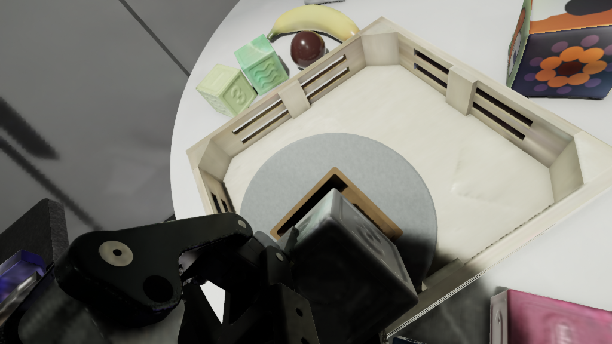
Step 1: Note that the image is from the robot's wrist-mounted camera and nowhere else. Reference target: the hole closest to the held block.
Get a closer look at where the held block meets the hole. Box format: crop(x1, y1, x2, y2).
crop(220, 114, 450, 344)
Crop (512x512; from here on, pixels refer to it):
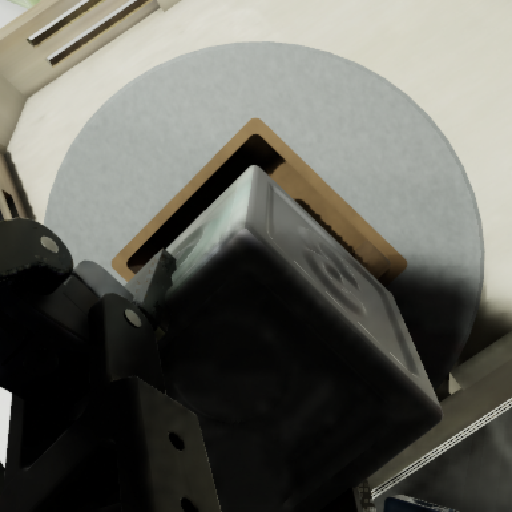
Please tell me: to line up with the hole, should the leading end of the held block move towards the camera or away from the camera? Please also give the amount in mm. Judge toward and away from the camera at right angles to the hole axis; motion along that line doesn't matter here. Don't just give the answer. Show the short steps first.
Leading end at (255, 292), hole at (255, 264)
Gap along the axis ≈ 10.2 mm
Pushed straight in, it lands at (254, 279)
Its miss has a component of 15.4 px away from the camera
Scale that way ≈ 3.24 px/mm
Offset = 15.4 / 3.24 = 4.8 mm
Final answer: towards, 4.8 mm
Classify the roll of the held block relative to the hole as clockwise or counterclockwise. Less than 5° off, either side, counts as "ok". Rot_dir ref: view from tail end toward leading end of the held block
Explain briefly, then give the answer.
Across its leading end, its midline runs from (186, 227) to (322, 357)
Matched to the hole, that would run from (186, 227) to (322, 357)
So it's rolled about 0°
Final answer: ok
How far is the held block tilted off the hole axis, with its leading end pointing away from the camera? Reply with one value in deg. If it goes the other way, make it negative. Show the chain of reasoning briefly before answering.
If it were straight, the held block would be seen about 22° from end-on
It's seen about 25° from end-on
Its tail end leans 25 - 22 = 3° away from the camera, so its leading end points towards the camera
Final answer: -3
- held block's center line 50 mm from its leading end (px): (247, 398)
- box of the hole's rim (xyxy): [123, 131, 393, 389]
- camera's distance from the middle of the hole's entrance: 18.7 cm
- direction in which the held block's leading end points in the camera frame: [0.13, -0.17, 0.98]
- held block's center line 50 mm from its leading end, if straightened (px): (257, 389)
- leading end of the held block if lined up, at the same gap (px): (256, 276)
